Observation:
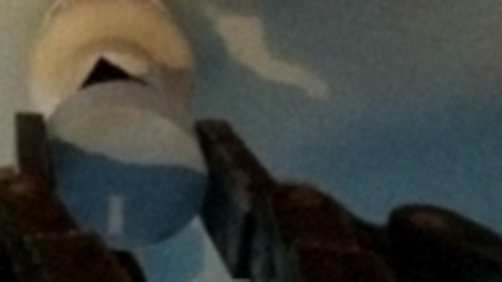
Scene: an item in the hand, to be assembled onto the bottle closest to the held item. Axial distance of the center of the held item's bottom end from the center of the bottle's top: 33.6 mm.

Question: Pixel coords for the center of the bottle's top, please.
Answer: (111, 102)
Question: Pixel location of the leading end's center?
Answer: (116, 150)
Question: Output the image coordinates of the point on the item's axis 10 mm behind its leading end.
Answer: (119, 171)
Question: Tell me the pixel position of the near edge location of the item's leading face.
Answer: (110, 81)
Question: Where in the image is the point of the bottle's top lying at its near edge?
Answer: (107, 52)
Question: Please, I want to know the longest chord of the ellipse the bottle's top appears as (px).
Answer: 105
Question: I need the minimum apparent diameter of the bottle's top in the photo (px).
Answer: 96
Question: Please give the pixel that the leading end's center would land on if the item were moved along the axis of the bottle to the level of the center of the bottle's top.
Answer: (113, 109)
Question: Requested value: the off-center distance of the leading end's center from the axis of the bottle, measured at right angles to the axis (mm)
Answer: 2.4
